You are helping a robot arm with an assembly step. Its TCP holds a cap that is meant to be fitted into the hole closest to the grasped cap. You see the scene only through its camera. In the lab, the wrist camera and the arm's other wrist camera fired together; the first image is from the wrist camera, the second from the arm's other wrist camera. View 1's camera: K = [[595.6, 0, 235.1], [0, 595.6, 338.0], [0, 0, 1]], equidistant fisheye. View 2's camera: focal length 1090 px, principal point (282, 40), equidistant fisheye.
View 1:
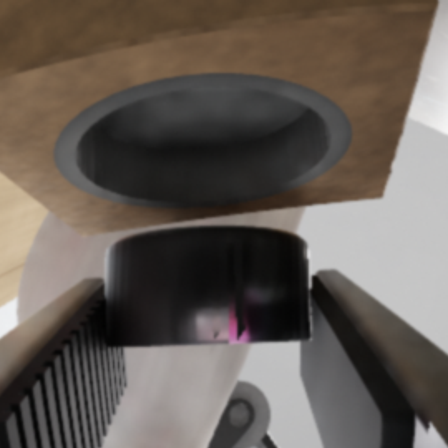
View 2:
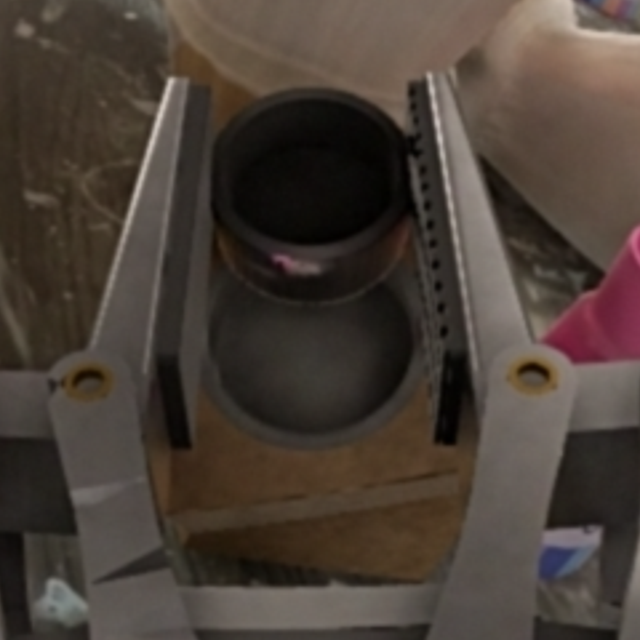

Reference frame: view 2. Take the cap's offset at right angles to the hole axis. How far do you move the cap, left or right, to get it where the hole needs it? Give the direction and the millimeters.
4.3 mm left
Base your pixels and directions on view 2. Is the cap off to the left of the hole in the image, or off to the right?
It's off to the right.
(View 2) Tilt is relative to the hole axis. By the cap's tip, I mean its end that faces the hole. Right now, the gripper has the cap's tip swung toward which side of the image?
Left
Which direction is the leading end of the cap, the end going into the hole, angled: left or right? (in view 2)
left
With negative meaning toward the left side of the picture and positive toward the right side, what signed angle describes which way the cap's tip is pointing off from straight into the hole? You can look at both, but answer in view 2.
-4°
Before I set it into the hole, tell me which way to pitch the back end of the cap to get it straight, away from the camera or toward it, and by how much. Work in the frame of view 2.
Toward the camera by 7°
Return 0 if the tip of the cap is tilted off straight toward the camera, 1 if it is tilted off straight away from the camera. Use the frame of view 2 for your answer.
0
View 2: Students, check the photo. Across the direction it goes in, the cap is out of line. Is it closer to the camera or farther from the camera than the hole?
Farther
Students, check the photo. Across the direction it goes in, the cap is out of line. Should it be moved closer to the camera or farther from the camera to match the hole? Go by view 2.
Closer
